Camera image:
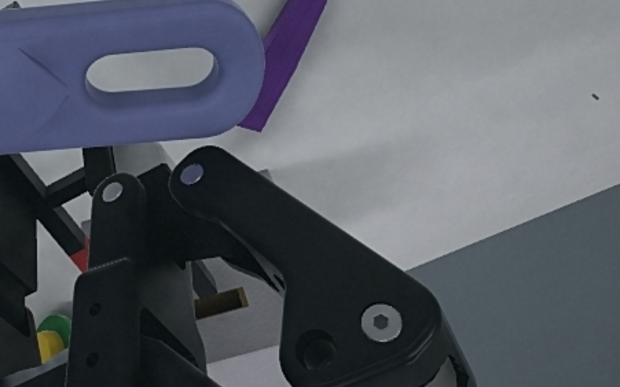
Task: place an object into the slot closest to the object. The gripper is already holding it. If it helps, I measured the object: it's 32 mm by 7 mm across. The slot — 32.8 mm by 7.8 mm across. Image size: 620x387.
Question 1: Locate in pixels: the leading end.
[173, 305]
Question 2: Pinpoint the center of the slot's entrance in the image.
[193, 310]
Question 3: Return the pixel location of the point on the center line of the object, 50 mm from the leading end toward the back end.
[93, 202]
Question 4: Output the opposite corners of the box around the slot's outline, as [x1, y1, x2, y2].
[146, 289, 243, 332]
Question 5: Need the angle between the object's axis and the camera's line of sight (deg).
48.0 deg
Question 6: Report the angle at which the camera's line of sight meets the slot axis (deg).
40.9 deg
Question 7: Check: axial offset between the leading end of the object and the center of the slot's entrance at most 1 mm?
no
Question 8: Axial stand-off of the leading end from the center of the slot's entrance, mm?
9.4 mm
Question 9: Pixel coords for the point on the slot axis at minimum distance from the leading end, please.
[187, 291]
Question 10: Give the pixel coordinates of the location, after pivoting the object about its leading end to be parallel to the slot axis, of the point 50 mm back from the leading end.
[131, 192]
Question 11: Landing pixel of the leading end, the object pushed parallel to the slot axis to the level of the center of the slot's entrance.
[180, 324]
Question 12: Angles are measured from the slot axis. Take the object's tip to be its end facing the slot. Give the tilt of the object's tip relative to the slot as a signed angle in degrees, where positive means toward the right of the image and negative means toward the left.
+13.7°
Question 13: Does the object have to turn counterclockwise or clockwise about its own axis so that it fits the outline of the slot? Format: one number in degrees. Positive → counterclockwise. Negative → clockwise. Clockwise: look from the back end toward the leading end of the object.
0.9
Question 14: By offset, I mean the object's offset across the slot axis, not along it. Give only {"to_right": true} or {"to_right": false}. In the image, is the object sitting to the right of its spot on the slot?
{"to_right": false}
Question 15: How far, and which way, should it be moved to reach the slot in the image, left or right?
5.9 mm right
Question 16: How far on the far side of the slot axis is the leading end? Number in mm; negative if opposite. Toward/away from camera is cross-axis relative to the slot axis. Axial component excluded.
-3.5
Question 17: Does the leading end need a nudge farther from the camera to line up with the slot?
yes
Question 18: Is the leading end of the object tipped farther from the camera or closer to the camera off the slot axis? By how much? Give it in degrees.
closer, 4.4 deg
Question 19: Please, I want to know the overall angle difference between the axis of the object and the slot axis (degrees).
14.4 deg
